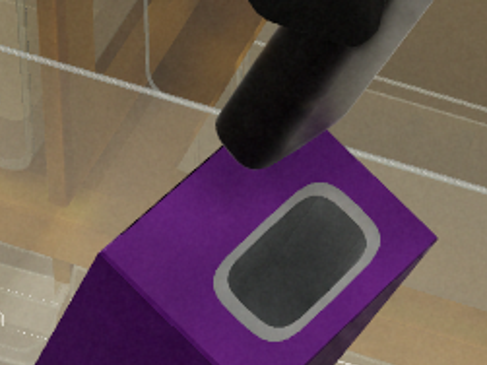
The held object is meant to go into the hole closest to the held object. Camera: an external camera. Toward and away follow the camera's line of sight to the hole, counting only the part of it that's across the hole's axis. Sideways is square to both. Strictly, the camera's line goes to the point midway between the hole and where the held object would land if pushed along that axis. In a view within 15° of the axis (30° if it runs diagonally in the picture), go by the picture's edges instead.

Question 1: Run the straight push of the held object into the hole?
Not yet. Turn the held object 7 degrees counterclockwise, as seen from its tail end. Move the held object 11.4 mm right and 5.5 mm to the near side. Then guide it straight in.
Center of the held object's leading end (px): (279, 119)
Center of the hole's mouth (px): (298, 260)
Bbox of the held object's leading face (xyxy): [211, 65, 345, 174]
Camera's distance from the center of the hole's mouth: 31.3 cm
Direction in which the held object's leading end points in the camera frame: [-0.35, 0.36, 0.87]
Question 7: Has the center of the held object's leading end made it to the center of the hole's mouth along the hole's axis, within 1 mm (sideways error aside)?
No
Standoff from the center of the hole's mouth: 14.4 mm
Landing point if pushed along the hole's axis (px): (242, 176)
